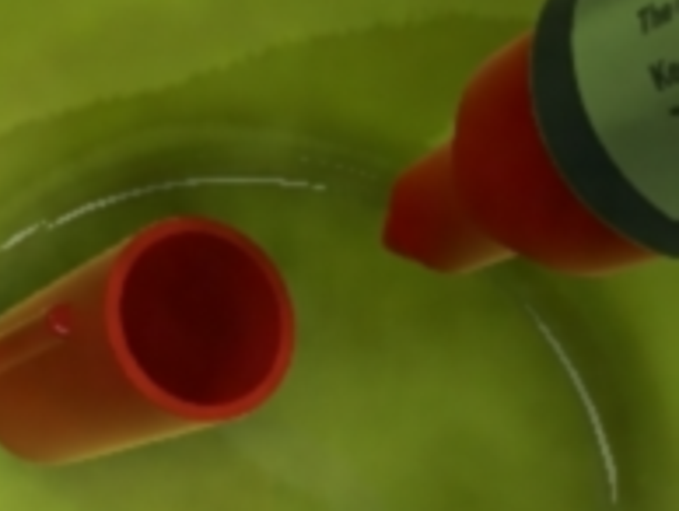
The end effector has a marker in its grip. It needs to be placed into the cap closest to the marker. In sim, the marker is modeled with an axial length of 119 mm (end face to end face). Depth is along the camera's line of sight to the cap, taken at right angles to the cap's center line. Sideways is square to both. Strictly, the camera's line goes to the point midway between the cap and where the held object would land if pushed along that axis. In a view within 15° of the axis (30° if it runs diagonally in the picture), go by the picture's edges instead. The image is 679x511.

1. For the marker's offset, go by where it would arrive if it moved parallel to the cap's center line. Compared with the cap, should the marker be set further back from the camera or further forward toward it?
Further back

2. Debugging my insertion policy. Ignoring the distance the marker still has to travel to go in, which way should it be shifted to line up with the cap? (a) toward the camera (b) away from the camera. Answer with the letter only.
b

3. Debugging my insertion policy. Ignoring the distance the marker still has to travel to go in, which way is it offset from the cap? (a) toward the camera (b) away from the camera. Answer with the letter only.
a

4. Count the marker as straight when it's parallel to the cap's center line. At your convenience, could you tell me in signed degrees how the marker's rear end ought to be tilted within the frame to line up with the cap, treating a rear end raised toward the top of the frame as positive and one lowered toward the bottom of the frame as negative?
-2°

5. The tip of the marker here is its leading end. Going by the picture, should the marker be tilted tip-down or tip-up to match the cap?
tip-up

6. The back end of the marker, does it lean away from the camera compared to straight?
No

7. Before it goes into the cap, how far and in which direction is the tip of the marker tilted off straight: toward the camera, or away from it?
3° away from the camera
